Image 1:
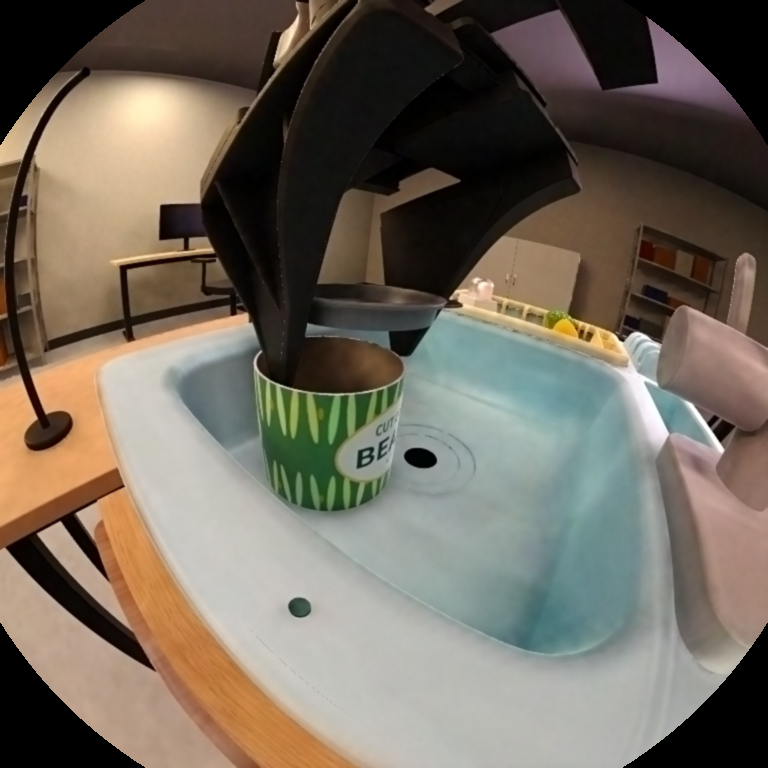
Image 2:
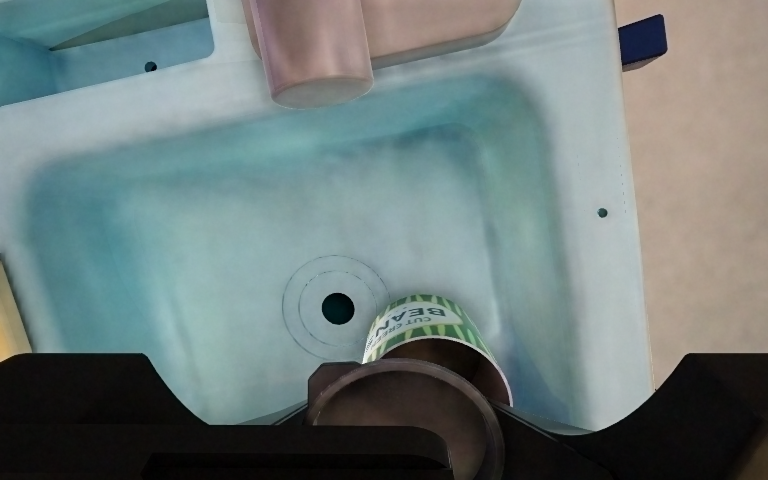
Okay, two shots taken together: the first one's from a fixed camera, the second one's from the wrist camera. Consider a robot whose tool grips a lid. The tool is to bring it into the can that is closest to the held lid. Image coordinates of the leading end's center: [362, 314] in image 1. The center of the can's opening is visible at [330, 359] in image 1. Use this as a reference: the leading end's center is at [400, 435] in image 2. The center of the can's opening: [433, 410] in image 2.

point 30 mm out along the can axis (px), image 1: [334, 284]
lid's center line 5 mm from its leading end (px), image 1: [363, 301]
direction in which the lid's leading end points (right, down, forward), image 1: [-0.08, 0.92, 0.39]
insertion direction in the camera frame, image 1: [-0.11, 0.90, 0.43]
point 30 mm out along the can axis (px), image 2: [443, 469]
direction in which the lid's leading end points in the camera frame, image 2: [0.04, -0.19, 0.98]
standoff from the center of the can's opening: 18.0 mm
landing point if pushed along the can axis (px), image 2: [399, 404]
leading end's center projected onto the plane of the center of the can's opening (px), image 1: [359, 355]

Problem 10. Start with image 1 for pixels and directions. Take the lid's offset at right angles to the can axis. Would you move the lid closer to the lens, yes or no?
Yes

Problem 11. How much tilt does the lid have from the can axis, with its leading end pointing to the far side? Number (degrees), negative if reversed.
-3

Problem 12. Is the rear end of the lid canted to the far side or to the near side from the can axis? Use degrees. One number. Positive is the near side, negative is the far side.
-3

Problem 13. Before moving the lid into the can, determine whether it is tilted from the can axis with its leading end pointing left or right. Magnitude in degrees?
right, 1 degree

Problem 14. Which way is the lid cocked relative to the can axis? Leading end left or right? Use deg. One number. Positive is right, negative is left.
1
